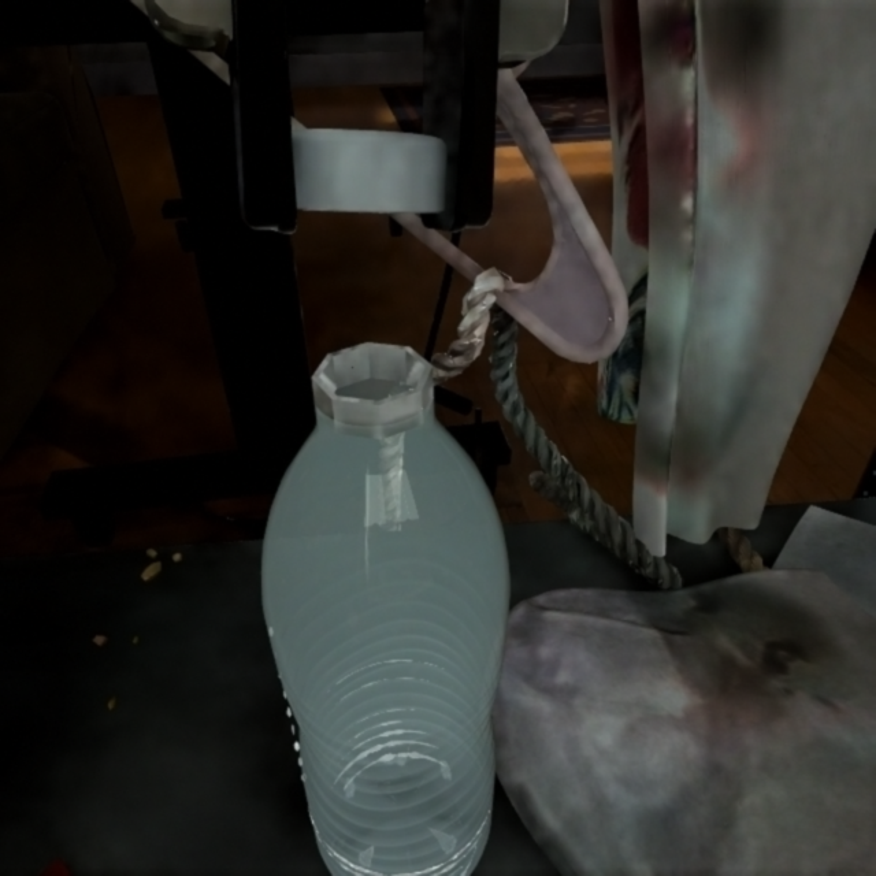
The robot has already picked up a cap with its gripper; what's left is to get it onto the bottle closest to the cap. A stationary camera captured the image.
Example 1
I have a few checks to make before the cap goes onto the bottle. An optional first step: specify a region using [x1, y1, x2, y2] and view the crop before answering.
[110, 40, 520, 450]
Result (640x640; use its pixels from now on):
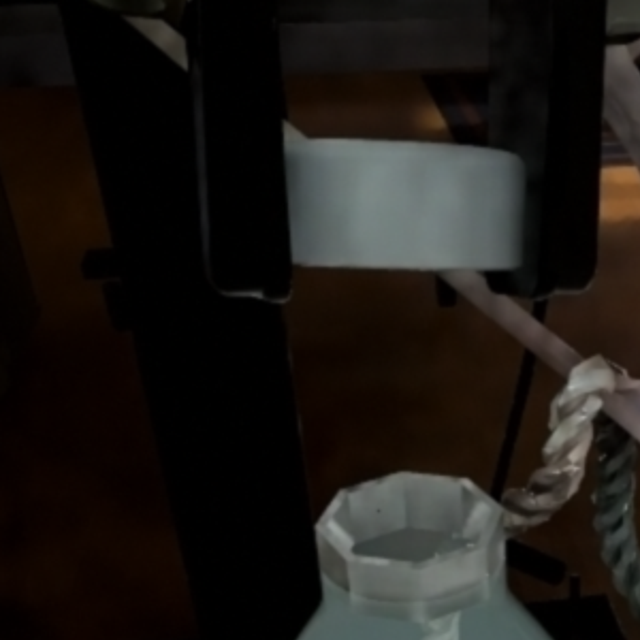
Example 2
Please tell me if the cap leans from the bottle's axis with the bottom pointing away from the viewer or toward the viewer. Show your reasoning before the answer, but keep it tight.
If it were straight, the cap would be seen about 71° from end-on
It's seen about 88° from end-on
Its top leans 88 - 71 = 17° away from the viewer, so its bottom points toward the viewer
Answer: Toward
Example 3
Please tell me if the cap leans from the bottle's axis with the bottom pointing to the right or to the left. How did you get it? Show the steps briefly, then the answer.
Bottom at [392, 264]
10 mm back along its center line: [391, 169]
If it were straight, that would be at [385, 172]
The difference has a component of 7.2 px to the right
At about 9.25 px/mm, that's 7.2 / 9.25 = 0.8 mm
Its top leans asin(0.8 / 10) = 5° that way, so its bottom points to the left
Answer: Left
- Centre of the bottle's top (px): [409, 516]
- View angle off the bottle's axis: 59 degrees
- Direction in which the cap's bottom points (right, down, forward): [-0.03, 0.94, 0.33]
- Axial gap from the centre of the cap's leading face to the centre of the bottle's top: 33.3 mm
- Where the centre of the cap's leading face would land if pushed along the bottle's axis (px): [412, 517]
